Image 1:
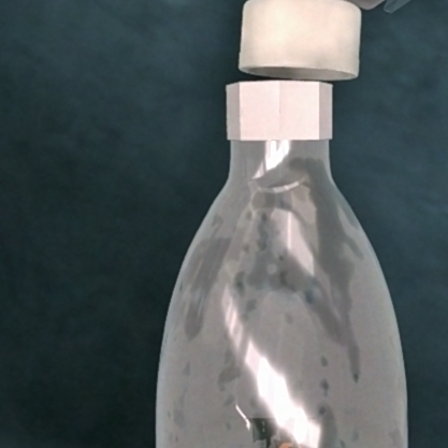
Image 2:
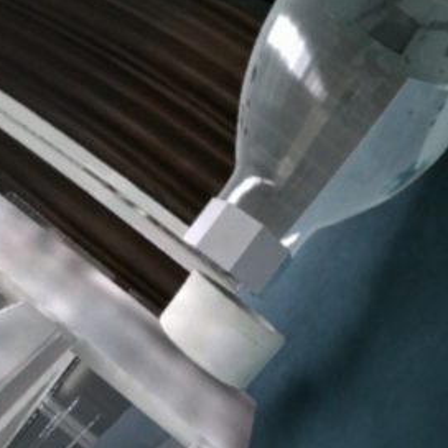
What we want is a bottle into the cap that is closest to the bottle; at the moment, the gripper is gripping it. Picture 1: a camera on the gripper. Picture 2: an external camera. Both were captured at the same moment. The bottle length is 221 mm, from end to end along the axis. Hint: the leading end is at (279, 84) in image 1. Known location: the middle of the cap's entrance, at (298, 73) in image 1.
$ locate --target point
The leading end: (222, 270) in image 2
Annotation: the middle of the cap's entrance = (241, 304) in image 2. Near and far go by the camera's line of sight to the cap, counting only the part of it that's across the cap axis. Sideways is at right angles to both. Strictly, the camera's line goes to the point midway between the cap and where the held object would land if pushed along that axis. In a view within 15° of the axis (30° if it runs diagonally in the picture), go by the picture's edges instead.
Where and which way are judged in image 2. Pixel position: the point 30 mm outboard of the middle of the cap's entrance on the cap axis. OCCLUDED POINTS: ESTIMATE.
(306, 217)
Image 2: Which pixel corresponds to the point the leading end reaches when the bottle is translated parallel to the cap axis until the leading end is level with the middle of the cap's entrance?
(212, 283)
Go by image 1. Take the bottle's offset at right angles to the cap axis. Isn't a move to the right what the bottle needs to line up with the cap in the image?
Yes
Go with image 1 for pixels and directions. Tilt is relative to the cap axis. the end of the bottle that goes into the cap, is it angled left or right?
left
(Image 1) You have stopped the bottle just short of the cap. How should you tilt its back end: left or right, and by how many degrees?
Left, 4°
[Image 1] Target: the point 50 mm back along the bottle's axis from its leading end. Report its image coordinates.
(280, 276)
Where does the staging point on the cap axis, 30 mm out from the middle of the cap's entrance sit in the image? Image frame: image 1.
(291, 184)
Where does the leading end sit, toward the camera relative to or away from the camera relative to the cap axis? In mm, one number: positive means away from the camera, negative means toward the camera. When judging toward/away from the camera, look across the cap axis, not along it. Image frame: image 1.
-10
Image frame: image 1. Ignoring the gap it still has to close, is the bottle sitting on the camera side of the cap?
Yes
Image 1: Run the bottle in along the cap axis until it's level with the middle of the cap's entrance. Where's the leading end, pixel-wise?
(280, 67)
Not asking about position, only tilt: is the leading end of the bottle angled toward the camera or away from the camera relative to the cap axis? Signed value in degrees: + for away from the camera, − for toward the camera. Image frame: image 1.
-1
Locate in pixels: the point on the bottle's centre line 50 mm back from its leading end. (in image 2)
(327, 127)
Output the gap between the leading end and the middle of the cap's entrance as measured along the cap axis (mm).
4 mm
